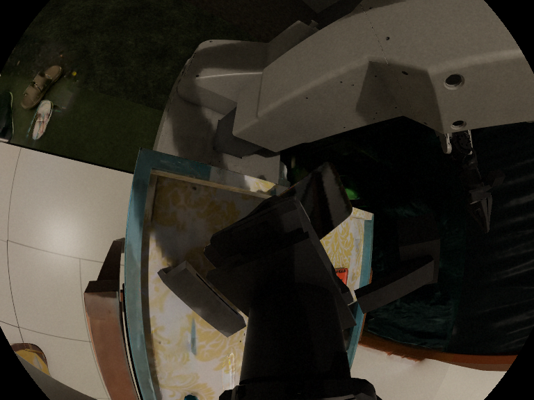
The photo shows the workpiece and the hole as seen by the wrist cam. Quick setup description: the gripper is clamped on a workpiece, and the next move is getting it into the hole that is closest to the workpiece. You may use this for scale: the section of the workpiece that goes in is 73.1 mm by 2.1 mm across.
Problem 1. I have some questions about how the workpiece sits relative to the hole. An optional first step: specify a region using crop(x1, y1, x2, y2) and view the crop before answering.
crop(100, 100, 400, 400)
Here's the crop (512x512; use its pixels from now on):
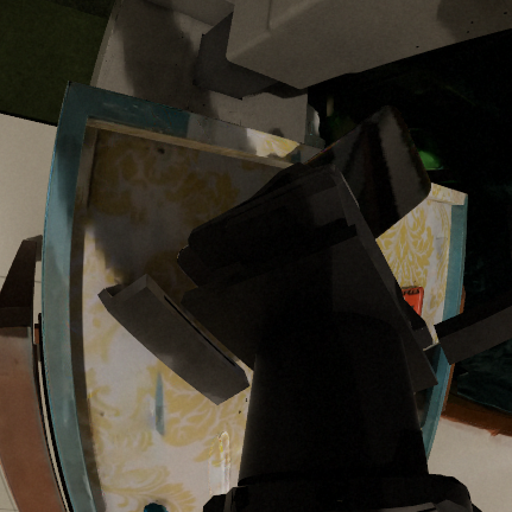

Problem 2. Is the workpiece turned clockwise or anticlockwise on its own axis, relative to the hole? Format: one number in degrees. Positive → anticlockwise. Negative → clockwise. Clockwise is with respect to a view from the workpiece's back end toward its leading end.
0

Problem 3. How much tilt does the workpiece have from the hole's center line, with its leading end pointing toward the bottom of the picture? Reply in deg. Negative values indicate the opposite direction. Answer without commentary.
-1

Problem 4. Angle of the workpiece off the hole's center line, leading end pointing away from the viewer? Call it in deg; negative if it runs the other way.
4

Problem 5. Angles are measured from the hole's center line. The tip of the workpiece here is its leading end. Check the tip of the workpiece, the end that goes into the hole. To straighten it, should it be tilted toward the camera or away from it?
Toward the camera
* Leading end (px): (208, 298)
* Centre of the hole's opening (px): (202, 335)
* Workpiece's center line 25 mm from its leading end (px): (240, 276)
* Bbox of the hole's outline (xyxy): [164, 295, 236, 368]
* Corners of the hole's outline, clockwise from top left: (164, 295), (235, 364), (236, 368), (164, 298)
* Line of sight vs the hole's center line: 73 deg
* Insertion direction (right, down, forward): [-0.81, 0.56, -0.18]
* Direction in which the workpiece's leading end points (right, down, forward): [-0.81, 0.57, -0.10]
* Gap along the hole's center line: 18.0 mm
